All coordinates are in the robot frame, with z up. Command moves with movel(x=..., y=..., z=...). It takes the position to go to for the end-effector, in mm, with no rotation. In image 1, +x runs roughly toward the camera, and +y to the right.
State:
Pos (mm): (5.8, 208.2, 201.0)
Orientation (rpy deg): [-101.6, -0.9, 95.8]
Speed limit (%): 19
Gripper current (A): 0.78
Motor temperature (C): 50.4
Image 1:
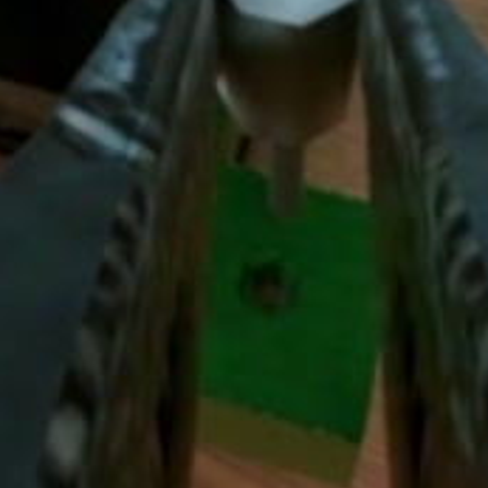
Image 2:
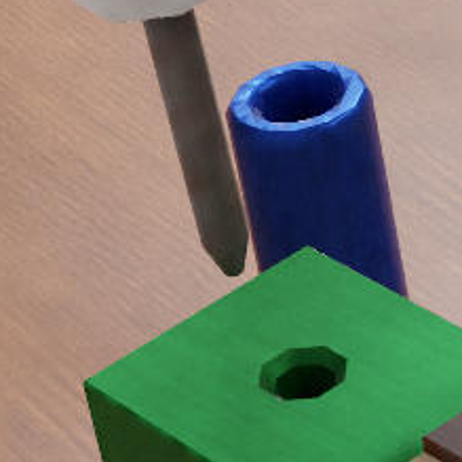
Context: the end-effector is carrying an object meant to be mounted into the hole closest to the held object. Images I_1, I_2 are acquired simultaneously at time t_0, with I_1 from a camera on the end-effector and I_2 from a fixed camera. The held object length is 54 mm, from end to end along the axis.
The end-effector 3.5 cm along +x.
movel(x=40.8, y=208.2, z=201.0)
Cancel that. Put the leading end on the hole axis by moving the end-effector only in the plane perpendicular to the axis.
movel(x=9.8, y=206.4, z=201.0)
